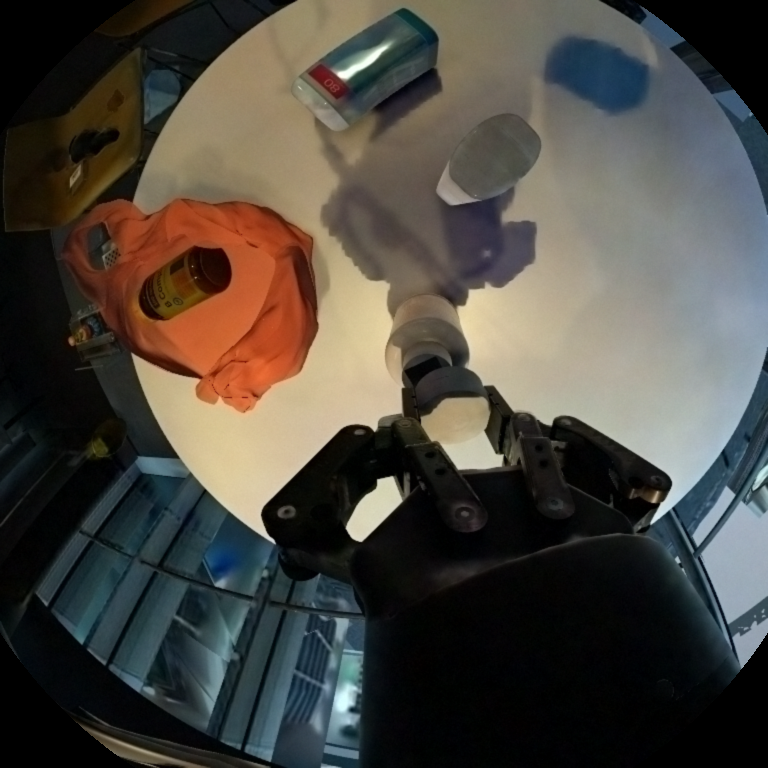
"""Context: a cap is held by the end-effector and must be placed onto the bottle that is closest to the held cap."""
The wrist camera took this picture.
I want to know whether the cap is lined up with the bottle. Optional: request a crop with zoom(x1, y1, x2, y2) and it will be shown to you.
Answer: zoom(340, 290, 510, 460)
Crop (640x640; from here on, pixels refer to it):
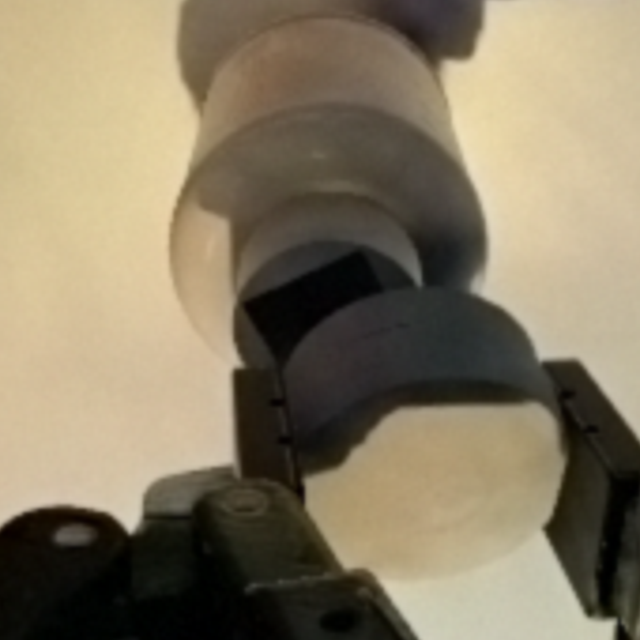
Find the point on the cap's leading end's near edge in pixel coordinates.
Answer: [407, 287]
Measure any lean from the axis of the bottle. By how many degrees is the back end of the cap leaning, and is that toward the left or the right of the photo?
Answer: 4°, toward the right.
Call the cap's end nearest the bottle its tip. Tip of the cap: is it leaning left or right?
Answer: Left.
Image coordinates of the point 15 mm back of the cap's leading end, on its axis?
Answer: [425, 468]
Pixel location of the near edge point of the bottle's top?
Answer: [322, 239]
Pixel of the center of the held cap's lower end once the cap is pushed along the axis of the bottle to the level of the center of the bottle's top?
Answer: [402, 328]
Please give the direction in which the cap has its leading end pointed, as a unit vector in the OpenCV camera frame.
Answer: [0.01, -0.64, 0.77]
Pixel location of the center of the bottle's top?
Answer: [330, 329]
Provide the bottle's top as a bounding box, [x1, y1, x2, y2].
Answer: [232, 239, 429, 412]
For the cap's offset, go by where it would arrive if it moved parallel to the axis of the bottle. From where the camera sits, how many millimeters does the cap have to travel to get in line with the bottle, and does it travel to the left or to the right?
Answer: 11.3 mm, to the left
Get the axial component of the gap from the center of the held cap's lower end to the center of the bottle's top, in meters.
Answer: 0.0190 m
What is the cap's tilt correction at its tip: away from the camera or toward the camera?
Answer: The tip needs 10° away from the camera.
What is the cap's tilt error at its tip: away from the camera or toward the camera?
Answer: The tip is off by 10° toward the camera.
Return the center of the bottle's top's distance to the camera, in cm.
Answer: 18.7 cm
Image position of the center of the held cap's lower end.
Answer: [410, 393]
